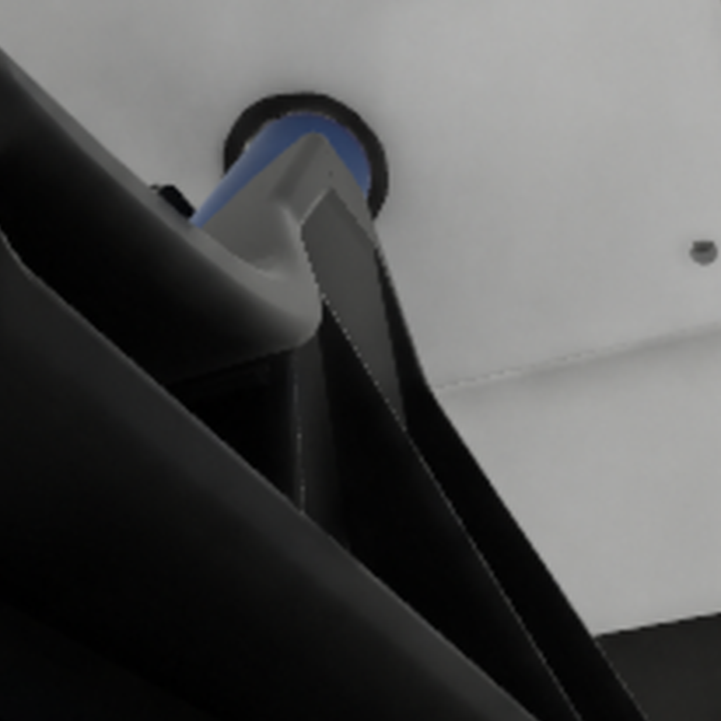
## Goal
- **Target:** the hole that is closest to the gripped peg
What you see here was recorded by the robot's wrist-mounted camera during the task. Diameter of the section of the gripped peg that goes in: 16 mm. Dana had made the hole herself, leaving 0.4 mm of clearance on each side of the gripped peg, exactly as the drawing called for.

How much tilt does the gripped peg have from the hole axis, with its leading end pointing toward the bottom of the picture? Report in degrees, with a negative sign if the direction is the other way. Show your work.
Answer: Leading end at (308, 173)
10 mm back along its center line: (291, 198)
If it were straight, that would be at (291, 199)
The difference has a component of 1.5 px toward the top of the picture
At about 7.92 px/mm, that's 1.5 / 7.92 = 0.2 mm
Its tail end leans asin(0.2 / 10) = 1° that way, so its leading end points toward the bottom of the picture
So: 1
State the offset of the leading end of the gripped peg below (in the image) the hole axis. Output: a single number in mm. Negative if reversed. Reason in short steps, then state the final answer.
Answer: Leading end at (308, 173), hole at (305, 174)
Gap along the axis ≈ 4.2 mm
Pushed straight in, it lands at (315, 163)
Its miss has a component of 11.7 px toward the top of the picture
Scale that way ≈ 7.37 px/mm
Offset = 11.7 / 7.37 = 1.6 mm
So: -1.6
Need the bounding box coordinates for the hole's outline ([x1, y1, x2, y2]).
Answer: [240, 110, 370, 236]
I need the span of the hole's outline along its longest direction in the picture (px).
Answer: 133
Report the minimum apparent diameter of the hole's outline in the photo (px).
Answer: 122
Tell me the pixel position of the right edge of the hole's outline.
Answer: (371, 177)
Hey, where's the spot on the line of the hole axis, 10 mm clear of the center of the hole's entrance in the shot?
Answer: (288, 200)
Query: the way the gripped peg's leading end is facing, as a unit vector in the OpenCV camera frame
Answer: [0.15, -0.28, 0.95]
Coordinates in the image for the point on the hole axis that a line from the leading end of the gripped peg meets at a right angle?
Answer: (298, 184)
